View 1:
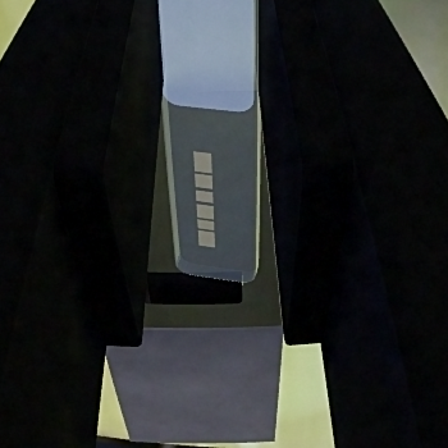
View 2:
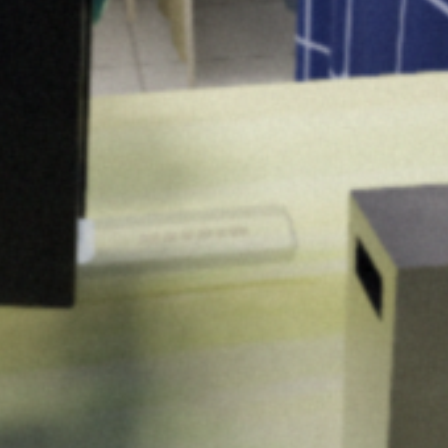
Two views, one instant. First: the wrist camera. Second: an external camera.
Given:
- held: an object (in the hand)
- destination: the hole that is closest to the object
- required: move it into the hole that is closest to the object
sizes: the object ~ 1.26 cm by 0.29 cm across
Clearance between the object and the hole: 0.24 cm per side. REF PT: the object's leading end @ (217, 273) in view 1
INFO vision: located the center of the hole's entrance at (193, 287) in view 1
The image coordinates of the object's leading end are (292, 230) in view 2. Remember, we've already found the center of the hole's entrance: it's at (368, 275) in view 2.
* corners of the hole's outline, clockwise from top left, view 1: (145, 271), (241, 271), (243, 303), (141, 303)
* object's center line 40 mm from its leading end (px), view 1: (208, 50)
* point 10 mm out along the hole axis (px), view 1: (189, 250)
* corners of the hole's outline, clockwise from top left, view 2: (356, 232), (383, 279), (381, 323), (355, 272)
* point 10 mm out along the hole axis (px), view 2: (309, 280)
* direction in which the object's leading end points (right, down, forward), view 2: [0.99, -0.08, 0.11]
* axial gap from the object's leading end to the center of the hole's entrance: 12.0 mm
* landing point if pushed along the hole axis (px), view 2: (362, 225)
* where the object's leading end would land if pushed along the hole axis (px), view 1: (219, 318)
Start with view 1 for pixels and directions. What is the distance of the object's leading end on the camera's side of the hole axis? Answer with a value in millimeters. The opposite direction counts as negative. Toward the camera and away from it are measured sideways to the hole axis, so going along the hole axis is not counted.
7.5
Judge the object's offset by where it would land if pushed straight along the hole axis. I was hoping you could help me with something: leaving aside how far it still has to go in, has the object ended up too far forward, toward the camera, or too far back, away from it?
forward
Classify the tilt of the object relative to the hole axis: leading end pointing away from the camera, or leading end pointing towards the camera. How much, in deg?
towards, 1 degree
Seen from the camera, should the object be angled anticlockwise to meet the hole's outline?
Yes
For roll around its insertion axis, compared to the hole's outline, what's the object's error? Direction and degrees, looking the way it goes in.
Clockwise 13°
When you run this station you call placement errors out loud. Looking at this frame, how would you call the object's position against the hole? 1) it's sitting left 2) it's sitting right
2
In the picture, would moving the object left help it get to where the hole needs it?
Yes
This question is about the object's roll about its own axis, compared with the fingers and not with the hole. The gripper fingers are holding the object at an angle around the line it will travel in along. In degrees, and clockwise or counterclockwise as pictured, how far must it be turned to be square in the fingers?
14 degrees, counterclockwise
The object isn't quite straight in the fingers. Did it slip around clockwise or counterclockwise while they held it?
It slipped around clockwise, 14 degrees.
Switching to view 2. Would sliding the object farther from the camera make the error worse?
Yes
